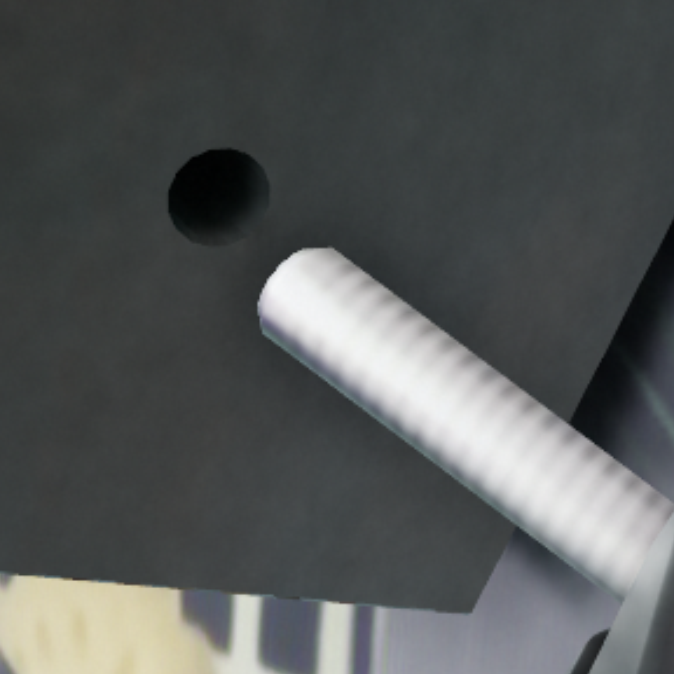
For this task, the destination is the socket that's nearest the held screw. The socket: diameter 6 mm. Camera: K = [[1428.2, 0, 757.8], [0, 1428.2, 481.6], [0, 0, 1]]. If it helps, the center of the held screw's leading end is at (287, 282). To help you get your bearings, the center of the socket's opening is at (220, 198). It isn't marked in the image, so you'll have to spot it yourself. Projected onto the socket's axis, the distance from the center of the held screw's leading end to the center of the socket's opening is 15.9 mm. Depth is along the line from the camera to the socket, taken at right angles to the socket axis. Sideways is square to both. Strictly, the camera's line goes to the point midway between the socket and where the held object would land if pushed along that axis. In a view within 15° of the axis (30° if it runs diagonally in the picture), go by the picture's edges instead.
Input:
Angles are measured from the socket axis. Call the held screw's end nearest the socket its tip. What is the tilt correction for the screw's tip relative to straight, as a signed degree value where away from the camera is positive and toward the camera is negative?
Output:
+32°

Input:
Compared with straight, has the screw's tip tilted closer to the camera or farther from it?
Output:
Closer to the camera.

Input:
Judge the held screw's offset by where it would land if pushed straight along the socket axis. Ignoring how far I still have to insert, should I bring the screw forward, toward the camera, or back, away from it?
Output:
I should bring it back.

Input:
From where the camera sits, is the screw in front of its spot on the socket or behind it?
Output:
in front
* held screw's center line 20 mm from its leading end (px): (606, 523)
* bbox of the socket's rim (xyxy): [168, 148, 270, 247]
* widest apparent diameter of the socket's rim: 107 px
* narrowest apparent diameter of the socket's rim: 95 px
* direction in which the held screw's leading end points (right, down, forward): [-0.80, -0.60, 0.06]
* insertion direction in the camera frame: [-0.63, -0.50, 0.59]
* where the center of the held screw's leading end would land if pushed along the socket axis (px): (163, 165)
